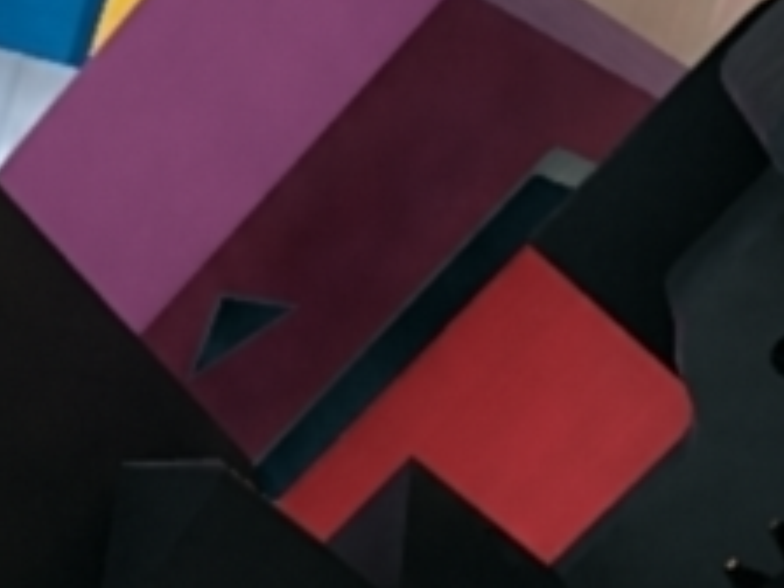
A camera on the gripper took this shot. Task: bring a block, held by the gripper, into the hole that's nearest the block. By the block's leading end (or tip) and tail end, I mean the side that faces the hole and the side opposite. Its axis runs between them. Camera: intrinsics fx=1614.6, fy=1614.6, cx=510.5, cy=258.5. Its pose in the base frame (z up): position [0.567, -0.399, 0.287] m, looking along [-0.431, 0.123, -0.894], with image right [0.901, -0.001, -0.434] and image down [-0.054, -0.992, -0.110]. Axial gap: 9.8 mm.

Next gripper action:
Move the block 12 mm away from the viewer. Then push it straight in.
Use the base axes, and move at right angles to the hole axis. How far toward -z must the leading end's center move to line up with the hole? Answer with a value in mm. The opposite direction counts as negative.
+11
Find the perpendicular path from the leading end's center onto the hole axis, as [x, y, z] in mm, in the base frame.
[-3.2, -2.9, -10.7]
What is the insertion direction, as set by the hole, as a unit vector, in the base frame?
[-0.66, 0.75, 0.00]
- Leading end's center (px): (427, 376)
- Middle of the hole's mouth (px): (401, 348)
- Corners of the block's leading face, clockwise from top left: (573, 191), (619, 210), (299, 537), (234, 543)
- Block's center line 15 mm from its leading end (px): (501, 468)
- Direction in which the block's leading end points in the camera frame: [-0.61, -0.70, 0.37]
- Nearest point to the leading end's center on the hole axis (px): (444, 403)
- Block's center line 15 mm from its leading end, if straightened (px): (500, 469)
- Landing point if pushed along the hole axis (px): (381, 319)
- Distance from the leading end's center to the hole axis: 12 mm
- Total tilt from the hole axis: 1 degree
